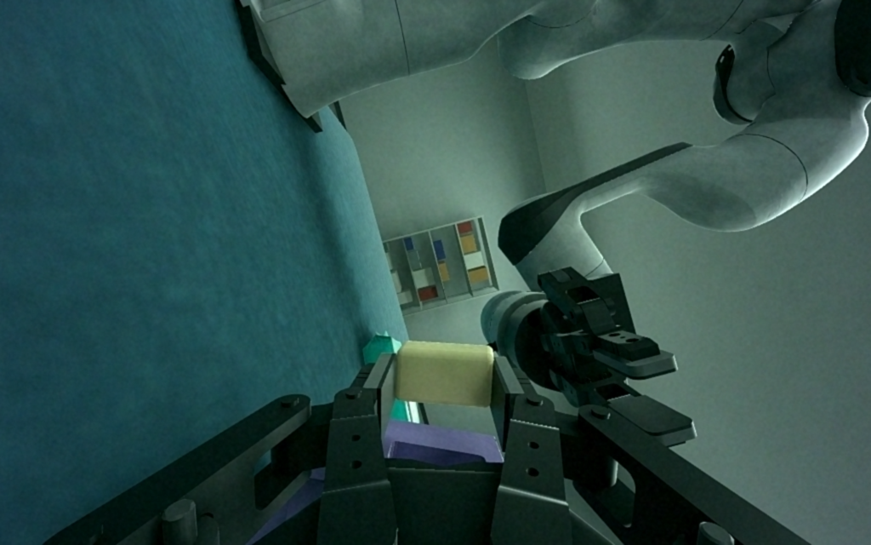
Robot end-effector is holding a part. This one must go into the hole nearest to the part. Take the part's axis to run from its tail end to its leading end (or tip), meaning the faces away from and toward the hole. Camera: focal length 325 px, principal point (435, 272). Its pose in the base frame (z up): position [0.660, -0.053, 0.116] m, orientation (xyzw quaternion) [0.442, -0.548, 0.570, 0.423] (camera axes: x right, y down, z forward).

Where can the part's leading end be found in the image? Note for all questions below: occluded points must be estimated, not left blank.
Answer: (443, 398)

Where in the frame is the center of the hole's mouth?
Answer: (438, 457)

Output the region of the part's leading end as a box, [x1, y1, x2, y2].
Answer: [394, 387, 489, 410]

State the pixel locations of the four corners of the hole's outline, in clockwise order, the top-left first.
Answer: (392, 440), (484, 455), (490, 477), (386, 459)

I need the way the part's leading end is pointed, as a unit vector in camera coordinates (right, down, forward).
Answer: [-0.01, 0.99, 0.10]

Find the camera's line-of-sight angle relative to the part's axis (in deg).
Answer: 63

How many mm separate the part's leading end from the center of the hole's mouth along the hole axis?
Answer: 26.8 mm

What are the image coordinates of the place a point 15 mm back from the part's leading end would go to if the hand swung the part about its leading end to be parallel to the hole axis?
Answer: (448, 365)

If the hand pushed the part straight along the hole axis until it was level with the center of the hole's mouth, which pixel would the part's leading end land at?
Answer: (433, 456)

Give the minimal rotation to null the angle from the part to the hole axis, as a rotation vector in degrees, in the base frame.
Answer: [3, -8, -8]

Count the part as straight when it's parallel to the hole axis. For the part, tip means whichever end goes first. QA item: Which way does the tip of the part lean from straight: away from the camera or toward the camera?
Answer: The tip leans 9° away from the camera.

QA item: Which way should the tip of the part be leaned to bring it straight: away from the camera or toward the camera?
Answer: The tip should be leaned 9° toward the camera.

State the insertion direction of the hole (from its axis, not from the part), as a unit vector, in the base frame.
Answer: [-0.91, 0.00, -0.41]

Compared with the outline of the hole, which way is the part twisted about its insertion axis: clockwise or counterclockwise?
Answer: It's twisted clockwise.

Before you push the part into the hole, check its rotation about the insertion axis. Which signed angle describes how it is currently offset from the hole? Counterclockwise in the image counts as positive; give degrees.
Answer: -7°

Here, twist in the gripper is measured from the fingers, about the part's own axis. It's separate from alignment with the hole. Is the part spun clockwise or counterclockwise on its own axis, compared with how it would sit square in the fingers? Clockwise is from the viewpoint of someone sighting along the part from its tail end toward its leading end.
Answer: Clockwise

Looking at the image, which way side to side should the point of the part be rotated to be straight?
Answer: Left

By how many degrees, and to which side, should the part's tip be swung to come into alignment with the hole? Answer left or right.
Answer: 8 degrees, left

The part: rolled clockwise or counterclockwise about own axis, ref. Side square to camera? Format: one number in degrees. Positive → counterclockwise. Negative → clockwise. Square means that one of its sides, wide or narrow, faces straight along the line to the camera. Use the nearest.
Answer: -6

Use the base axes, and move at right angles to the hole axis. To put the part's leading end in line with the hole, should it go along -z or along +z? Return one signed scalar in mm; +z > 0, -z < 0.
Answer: 2.0

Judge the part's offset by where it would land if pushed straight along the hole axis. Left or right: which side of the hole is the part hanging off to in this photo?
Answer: left

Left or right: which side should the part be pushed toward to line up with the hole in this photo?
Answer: right
